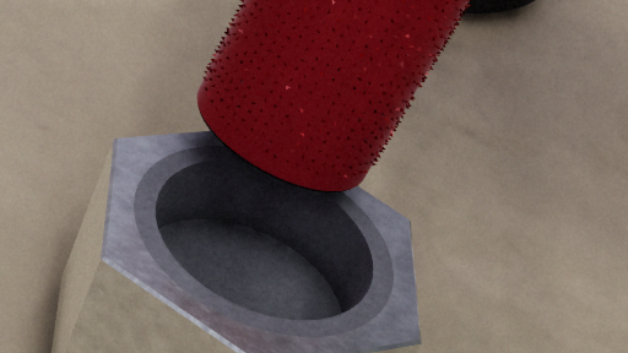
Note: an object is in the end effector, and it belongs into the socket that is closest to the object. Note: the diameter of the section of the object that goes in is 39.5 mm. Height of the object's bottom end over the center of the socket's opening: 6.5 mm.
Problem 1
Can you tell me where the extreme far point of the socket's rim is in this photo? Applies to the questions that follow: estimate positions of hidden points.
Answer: (293, 175)
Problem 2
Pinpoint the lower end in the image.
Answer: (280, 135)
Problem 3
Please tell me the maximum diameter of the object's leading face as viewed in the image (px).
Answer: 187
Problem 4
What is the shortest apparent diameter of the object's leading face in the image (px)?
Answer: 82
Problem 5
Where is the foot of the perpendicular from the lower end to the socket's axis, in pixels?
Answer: (277, 212)
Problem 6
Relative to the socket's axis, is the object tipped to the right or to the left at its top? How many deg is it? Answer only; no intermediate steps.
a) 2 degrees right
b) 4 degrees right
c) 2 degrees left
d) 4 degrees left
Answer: b
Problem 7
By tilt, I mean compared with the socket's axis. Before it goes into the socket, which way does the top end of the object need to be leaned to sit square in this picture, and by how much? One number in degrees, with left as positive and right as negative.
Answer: 4°
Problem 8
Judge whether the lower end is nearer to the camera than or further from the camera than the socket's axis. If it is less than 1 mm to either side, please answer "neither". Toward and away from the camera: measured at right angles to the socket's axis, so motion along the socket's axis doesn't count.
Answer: Further
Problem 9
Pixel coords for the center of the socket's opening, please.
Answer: (266, 236)
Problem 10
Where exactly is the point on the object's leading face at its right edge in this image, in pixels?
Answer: (363, 179)
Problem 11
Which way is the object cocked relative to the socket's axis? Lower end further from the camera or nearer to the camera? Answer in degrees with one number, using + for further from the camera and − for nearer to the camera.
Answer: -8
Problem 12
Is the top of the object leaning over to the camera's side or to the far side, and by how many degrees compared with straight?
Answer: To the far side, 8 degrees.
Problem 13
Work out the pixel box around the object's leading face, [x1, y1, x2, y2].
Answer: [195, 78, 363, 195]
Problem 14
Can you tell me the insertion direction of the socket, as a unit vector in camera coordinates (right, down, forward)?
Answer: [-0.34, 0.73, 0.60]
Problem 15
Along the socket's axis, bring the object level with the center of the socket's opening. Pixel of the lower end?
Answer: (269, 159)
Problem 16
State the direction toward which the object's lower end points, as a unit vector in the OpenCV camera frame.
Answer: [-0.44, 0.76, 0.47]
